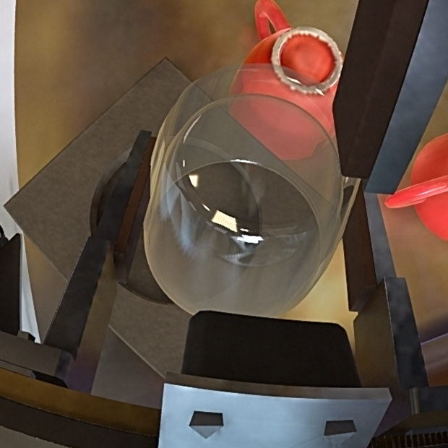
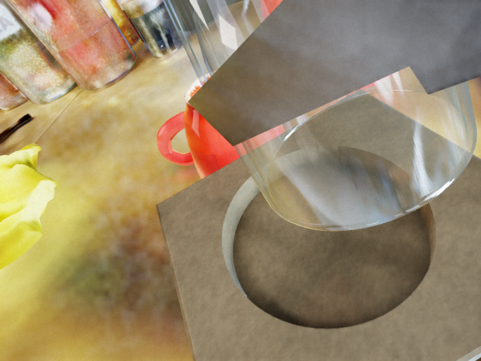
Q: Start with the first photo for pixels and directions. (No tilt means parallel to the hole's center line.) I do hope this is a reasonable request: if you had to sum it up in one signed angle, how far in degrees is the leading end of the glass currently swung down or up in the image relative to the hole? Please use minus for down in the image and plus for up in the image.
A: -14°
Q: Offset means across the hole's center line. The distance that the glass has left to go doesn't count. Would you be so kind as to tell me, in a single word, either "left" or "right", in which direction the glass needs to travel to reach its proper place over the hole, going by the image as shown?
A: left
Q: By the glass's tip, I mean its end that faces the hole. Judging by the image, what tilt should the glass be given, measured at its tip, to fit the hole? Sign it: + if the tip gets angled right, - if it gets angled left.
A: 3°
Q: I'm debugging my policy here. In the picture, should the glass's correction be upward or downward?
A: Upward
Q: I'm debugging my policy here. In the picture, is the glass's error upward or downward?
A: Downward
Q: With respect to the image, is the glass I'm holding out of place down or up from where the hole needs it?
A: down
